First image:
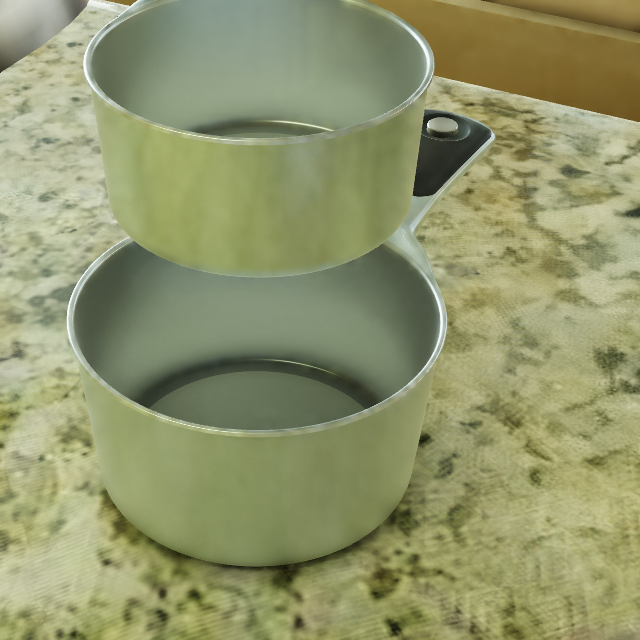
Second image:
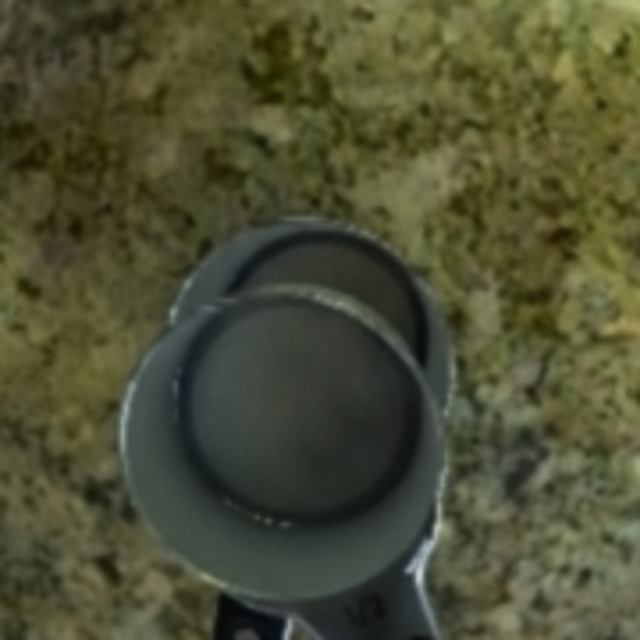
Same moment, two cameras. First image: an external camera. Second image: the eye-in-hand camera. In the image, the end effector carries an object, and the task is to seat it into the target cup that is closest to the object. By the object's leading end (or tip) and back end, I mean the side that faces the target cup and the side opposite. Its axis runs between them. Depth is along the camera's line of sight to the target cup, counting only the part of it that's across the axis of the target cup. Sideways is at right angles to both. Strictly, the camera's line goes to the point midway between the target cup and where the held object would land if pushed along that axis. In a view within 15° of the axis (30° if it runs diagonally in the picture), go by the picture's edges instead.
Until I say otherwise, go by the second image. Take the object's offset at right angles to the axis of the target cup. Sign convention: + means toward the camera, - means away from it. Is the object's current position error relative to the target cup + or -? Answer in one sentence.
The error is -.

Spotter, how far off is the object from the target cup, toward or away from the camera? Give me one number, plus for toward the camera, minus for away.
-4.1 mm

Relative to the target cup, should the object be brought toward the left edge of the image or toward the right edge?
It should be brought toward the left edge.
